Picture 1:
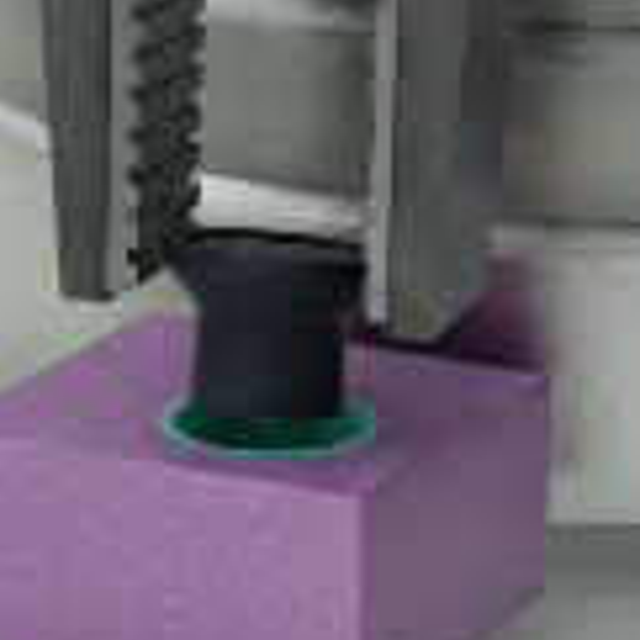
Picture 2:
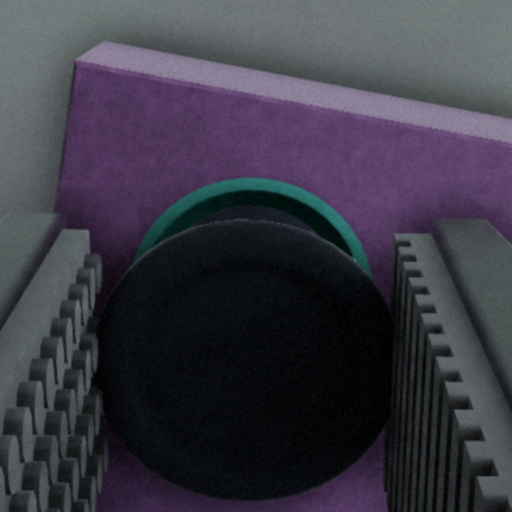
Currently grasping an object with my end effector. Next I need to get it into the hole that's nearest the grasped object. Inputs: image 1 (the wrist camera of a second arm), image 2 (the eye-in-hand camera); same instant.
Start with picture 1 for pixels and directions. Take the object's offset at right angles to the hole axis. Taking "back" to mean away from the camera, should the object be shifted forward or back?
back
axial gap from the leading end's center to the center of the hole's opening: 2 mm
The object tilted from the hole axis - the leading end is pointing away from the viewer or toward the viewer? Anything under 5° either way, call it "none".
toward
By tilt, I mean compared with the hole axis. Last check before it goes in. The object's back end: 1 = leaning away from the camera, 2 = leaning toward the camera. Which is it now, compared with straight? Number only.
1
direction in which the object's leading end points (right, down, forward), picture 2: [0.00, -0.45, 0.89]
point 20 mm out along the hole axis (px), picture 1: (270,234)
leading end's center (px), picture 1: (265,407)
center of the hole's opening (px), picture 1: (270,421)
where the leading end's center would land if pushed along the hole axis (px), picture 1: (265,425)
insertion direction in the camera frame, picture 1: [-0.05, 0.91, 0.41]
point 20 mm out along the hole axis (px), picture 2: (251,365)
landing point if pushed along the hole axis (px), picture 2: (251,283)
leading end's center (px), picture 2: (251,288)
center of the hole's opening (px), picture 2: (251,300)
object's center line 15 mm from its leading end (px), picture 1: (275,263)
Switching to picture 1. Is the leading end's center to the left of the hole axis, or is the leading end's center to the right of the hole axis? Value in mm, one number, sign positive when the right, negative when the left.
0
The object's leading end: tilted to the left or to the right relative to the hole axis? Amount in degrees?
left, 3.8°
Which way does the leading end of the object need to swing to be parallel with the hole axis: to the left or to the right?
right
